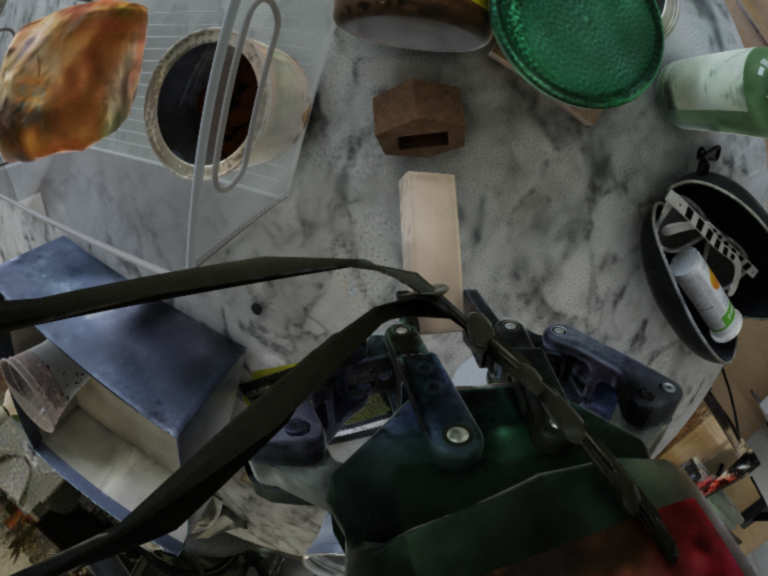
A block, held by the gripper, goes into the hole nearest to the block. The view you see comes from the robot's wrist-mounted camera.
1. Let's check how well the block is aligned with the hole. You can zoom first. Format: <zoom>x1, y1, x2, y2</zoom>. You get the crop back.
<zoom>220, 30, 570, 380</zoom>
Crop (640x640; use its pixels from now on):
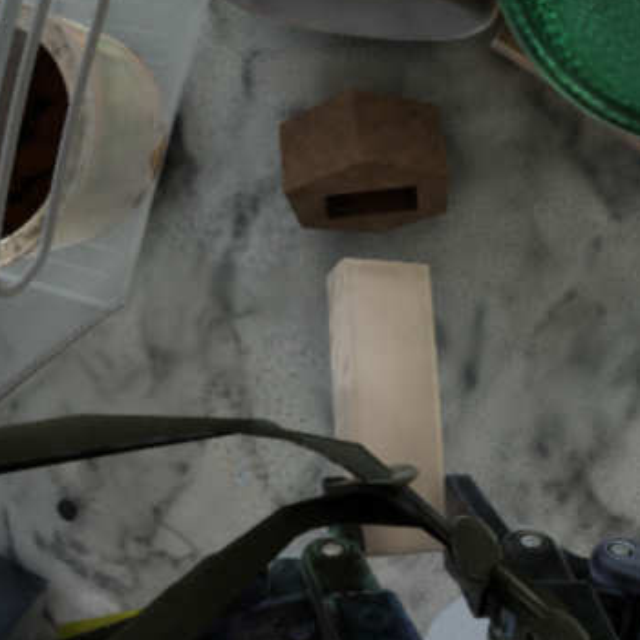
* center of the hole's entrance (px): (370, 203)
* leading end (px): (377, 269)
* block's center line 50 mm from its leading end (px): (388, 454)
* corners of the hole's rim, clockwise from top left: (318, 196), (417, 185), (418, 209), (328, 219)
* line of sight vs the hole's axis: 66°
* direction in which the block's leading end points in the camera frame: [-0.04, -1.00, 0.04]
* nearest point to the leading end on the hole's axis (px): (377, 272)
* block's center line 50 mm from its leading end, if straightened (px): (392, 454)
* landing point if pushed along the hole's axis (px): (369, 198)
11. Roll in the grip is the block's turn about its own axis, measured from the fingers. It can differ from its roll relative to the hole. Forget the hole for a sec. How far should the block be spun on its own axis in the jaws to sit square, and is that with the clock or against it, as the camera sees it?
13 degrees against the clock
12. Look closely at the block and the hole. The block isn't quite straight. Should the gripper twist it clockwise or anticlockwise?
anticlockwise
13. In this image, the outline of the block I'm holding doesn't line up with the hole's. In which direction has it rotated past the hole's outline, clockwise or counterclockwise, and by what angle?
Clockwise, 26°.
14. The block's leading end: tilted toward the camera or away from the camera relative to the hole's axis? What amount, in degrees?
away, 1°
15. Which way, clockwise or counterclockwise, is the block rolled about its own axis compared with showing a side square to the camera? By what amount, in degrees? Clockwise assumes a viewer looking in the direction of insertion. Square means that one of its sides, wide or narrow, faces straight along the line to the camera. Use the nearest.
clockwise, 23°
